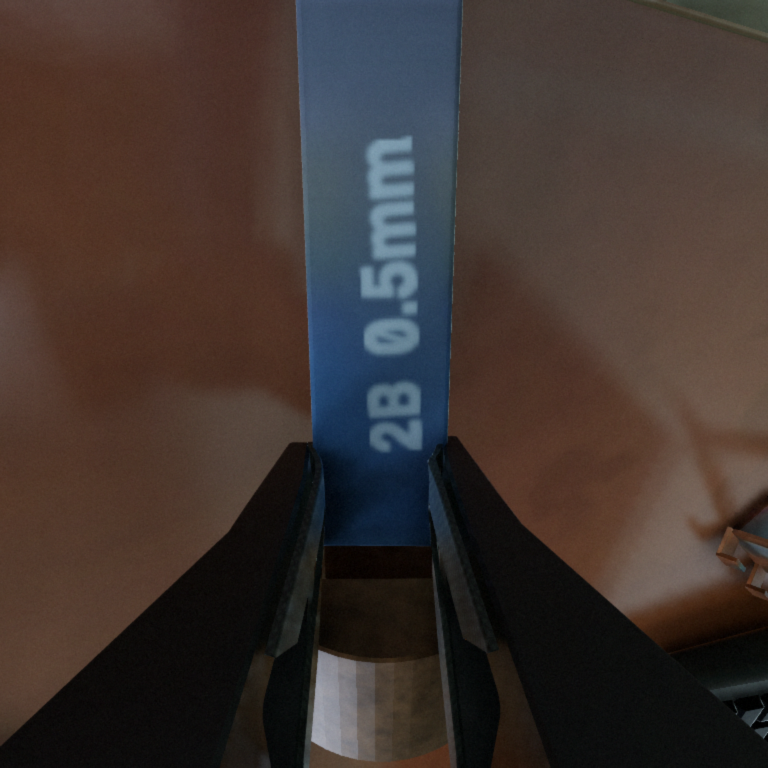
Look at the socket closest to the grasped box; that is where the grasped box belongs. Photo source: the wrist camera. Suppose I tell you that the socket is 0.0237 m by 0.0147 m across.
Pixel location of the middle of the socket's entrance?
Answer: (382, 548)
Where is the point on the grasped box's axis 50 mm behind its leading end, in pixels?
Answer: (380, 264)
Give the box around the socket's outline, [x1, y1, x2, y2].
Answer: [319, 520, 447, 579]
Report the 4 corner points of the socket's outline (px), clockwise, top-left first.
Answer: (322, 521), (441, 520), (447, 578), (319, 579)
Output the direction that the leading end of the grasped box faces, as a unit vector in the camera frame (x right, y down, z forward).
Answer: [0.00, 0.93, 0.37]
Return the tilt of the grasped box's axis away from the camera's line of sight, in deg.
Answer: 57 degrees
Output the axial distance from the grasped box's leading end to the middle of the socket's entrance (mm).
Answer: 6.2 mm
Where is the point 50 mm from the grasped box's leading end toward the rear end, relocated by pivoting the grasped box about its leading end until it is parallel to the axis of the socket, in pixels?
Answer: (382, 291)
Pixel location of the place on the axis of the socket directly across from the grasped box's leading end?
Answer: (382, 525)
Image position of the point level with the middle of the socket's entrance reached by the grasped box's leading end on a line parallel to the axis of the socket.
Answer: (380, 549)
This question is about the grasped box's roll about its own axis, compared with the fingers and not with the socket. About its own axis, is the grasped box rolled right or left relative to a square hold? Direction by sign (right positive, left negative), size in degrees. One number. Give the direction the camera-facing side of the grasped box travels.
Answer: -1
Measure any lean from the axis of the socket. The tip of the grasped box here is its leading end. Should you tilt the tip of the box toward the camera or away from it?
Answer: away
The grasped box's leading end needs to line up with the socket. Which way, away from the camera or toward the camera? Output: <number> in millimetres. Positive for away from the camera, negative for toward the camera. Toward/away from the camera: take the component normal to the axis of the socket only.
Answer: 0.2
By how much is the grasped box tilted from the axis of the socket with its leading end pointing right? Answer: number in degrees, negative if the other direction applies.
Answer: 1
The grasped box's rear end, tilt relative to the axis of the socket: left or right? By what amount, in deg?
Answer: left, 1 degree
